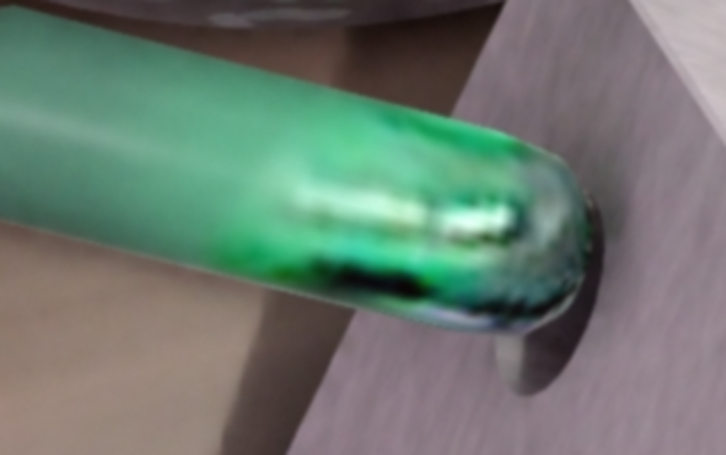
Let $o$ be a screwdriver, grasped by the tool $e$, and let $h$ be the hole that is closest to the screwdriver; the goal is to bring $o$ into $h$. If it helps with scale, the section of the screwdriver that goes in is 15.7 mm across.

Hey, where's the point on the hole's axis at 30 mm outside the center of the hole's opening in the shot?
(205, 188)

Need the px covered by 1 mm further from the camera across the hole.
5.5

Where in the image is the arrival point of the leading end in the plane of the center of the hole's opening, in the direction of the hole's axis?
(589, 261)

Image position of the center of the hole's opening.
(549, 291)

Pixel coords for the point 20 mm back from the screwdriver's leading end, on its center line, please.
(326, 195)

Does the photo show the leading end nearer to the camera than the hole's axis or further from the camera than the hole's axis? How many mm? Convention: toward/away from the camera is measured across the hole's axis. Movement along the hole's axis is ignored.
5 mm nearer

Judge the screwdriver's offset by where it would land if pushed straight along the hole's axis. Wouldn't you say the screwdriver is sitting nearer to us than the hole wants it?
Yes

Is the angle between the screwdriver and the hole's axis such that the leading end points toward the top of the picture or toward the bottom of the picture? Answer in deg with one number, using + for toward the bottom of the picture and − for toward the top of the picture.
-3

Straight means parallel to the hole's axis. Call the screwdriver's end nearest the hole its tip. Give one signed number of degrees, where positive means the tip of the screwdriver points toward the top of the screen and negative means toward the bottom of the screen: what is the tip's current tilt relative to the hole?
3

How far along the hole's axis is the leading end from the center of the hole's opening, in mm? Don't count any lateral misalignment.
2 mm

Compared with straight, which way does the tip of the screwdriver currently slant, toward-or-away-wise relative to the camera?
Toward the camera

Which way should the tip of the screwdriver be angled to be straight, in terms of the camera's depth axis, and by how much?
Away from the camera, 4°

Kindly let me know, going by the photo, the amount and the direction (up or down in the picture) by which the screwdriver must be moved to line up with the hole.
Down, 3 mm

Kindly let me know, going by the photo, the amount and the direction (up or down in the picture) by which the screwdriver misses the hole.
Up, 3 mm

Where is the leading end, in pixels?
(565, 254)

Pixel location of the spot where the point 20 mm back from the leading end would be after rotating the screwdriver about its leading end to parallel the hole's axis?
(335, 184)
